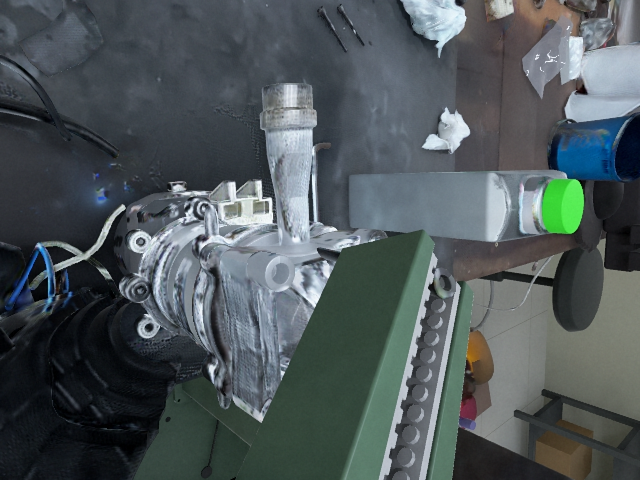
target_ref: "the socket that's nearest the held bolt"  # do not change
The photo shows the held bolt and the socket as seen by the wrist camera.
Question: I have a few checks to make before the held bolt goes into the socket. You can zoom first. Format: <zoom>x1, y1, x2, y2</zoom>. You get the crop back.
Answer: <zoom>250, 190, 370, 310</zoom>
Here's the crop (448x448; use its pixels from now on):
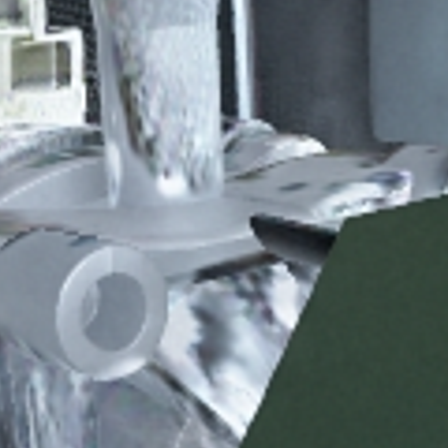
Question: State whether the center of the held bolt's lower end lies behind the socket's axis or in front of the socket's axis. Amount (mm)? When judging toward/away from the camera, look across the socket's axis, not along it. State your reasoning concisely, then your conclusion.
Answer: Leading end at [268, 235], socket at [115, 312]
Gap along the axis ≈ 8.6 mm
Pushed straight in, it lands at [204, 224]
Its miss has a component of 67.5 px away from the viewer
Scale that way ≈ 9.26 px/mm
Offset = 67.5 / 9.26 = 7.3 mm
=> Behind, 7.3 mm
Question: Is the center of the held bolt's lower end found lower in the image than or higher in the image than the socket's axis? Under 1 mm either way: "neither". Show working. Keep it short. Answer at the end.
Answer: Leading end at [268, 235], socket at [115, 312]
Gap along the axis ≈ 8.6 mm
Pushed straight in, it lands at [204, 224]
Its miss has a component of 104.8 px toward the top of the picture
Scale that way ≈ 11.77 px/mm
Offset = 104.8 / 11.77 = 8.9 mm
=> Higher
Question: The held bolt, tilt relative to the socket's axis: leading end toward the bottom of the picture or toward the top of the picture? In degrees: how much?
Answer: Up, 2°
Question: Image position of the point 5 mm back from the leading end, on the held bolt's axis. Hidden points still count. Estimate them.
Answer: [302, 244]
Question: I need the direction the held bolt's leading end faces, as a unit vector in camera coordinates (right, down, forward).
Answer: [-0.55, -0.11, 0.83]
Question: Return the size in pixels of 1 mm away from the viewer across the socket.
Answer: 9.6
